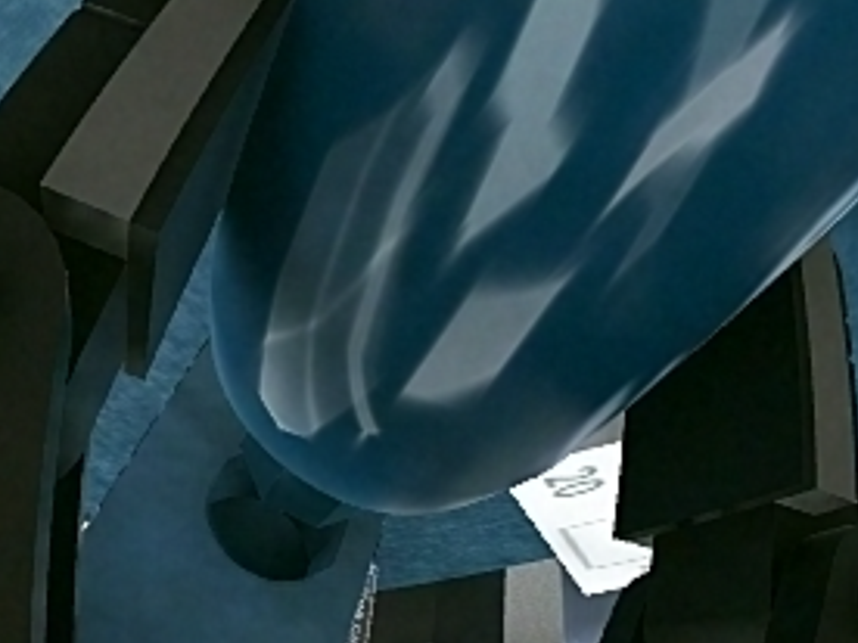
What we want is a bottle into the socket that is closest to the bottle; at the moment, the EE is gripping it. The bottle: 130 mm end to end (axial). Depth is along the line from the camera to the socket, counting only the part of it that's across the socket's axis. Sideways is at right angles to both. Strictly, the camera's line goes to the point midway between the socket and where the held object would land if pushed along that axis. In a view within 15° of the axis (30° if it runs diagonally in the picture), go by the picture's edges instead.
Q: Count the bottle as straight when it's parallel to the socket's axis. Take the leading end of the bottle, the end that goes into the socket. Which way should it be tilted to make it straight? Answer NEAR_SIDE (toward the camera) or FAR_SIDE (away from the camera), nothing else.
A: NEAR_SIDE
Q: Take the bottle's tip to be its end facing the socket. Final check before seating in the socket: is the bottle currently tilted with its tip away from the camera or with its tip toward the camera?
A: It is tilted with its tip 8° away from the camera.
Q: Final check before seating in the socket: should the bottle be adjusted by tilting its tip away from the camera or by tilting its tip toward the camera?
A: It should be adjusted by tilting its tip 8° toward the camera.
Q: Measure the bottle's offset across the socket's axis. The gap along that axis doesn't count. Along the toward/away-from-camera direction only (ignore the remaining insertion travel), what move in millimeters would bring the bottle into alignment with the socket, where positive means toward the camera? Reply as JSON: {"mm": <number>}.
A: {"mm": 3.5}
